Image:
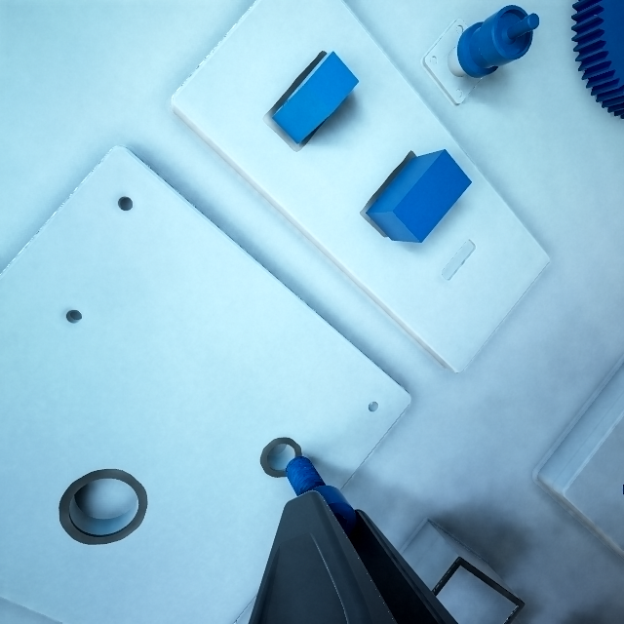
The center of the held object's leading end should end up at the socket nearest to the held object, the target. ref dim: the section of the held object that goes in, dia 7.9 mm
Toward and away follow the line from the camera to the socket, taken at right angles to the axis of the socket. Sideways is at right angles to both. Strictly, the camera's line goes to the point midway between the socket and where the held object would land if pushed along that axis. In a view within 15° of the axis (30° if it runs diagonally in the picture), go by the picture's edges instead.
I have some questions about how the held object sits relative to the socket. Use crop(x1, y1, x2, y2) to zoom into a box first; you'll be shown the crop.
crop(260, 400, 360, 500)
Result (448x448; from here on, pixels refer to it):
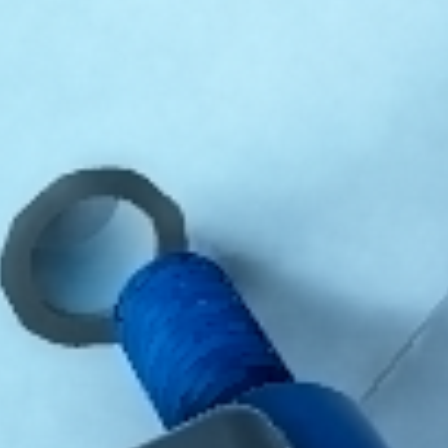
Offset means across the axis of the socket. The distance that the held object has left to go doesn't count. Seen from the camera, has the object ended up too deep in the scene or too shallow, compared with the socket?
Too deep
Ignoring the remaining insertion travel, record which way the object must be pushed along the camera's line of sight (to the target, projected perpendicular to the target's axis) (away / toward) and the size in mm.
Toward, 2.8 mm
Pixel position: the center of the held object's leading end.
(171, 305)
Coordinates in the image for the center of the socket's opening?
(94, 258)
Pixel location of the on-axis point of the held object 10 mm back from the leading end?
(219, 386)
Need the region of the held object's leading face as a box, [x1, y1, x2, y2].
[111, 247, 229, 362]
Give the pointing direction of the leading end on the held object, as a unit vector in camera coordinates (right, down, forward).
[-0.32, -0.17, 0.93]
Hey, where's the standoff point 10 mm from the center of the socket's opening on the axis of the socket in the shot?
(133, 336)
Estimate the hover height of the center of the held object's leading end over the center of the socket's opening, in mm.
4.8
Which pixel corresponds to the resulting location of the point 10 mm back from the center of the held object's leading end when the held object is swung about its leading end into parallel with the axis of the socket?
(216, 388)
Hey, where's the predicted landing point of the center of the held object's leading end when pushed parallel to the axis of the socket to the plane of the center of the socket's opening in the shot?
(151, 269)
